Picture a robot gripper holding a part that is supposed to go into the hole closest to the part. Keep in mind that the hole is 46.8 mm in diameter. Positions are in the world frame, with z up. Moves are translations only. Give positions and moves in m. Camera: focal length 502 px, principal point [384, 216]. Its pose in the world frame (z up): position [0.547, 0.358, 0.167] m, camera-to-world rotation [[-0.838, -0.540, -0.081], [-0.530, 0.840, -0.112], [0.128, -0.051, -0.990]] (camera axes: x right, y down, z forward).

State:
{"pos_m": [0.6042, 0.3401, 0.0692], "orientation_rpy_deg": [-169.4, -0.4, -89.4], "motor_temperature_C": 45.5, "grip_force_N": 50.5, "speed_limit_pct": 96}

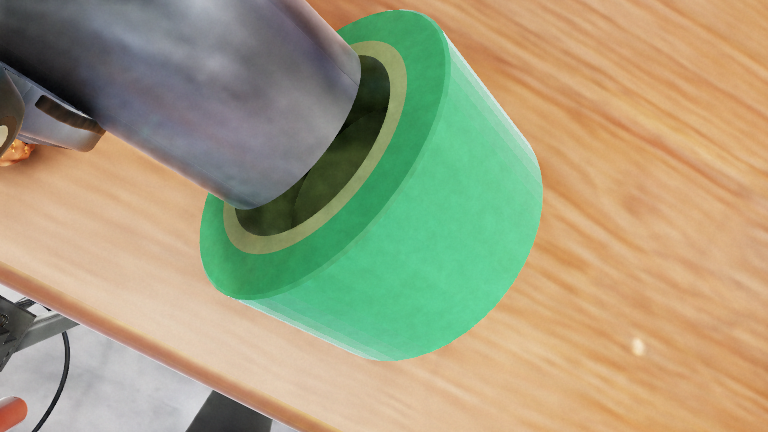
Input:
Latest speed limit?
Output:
96%

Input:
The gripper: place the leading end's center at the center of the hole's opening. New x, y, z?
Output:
[0.5991, 0.3409, 0.0688]
